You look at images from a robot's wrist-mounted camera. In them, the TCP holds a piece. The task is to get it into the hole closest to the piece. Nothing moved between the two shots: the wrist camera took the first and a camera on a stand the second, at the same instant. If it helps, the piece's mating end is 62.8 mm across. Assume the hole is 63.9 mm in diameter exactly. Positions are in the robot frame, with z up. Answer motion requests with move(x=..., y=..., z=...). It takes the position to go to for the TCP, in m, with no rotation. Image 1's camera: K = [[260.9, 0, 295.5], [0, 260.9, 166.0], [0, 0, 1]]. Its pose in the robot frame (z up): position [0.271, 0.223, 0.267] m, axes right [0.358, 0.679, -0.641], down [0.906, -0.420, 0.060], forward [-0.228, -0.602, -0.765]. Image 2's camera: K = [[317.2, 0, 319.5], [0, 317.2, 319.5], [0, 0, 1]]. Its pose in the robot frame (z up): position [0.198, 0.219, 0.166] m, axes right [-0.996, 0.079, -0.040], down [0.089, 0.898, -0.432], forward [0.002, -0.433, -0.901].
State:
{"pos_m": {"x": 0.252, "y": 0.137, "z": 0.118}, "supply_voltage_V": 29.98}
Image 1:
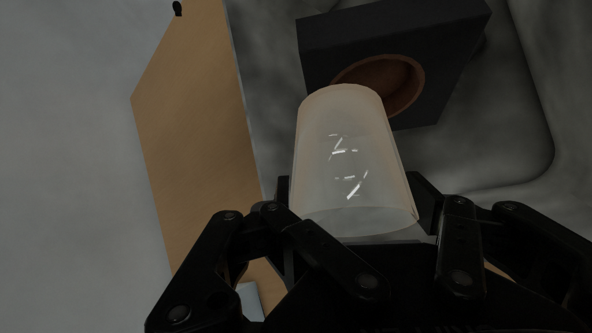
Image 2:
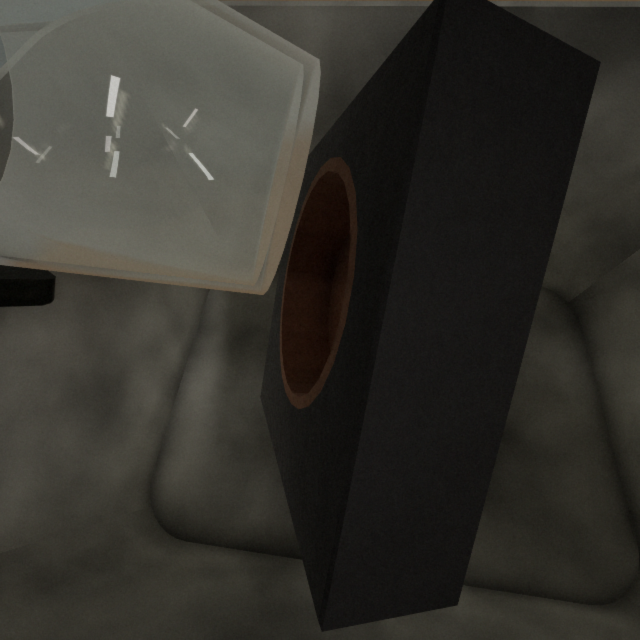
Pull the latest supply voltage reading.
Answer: 29.98 V
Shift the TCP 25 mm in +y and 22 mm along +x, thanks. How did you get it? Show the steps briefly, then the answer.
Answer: Now at {"x": 0.252, "y": 0.137, "z": 0.118}
Move by {"x": 0.022, "y": 0.025, "z": 0.000}
x: 0.252 + 0.022 = 0.274
y: 0.137 + 0.025 = 0.162
z: 0.118 + 0.000 = 0.118
So: move(x=0.274, y=0.162, z=0.118)
